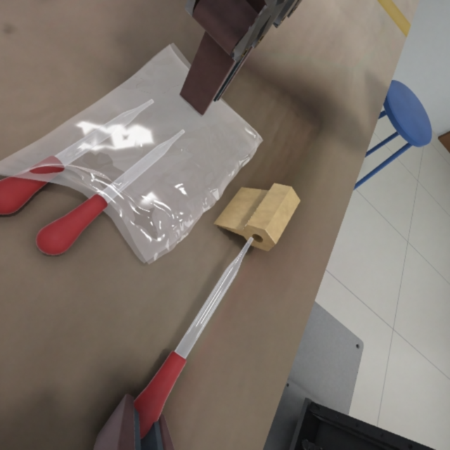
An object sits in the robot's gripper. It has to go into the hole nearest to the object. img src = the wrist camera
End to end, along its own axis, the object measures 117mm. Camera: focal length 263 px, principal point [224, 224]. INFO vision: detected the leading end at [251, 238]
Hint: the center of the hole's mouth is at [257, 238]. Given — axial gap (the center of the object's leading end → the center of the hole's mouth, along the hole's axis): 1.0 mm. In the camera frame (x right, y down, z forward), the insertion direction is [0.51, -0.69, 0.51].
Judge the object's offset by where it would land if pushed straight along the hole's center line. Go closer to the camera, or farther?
Closer.
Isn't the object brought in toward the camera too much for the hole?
No
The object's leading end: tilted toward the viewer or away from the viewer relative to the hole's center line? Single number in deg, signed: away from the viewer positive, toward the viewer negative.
-7
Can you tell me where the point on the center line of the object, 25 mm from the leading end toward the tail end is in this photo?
[231, 270]
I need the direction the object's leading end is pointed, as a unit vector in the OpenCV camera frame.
[0.52, -0.75, 0.40]
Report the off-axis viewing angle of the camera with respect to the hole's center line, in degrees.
58
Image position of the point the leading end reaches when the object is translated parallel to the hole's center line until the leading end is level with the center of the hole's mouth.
[252, 237]
